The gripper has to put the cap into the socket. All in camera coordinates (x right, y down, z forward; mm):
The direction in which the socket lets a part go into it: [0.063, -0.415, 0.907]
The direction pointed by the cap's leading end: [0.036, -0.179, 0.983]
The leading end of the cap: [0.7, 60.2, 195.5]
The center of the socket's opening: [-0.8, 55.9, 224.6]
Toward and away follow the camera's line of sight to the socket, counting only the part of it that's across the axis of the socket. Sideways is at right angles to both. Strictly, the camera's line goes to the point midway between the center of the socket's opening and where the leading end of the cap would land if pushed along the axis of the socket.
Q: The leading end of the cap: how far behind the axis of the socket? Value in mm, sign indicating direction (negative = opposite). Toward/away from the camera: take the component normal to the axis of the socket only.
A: -8
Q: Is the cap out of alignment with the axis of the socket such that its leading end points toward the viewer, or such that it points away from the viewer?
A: Away
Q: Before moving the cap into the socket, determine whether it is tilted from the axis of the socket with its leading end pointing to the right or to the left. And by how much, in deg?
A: 0°
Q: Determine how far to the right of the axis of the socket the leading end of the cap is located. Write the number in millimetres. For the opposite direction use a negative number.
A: 3
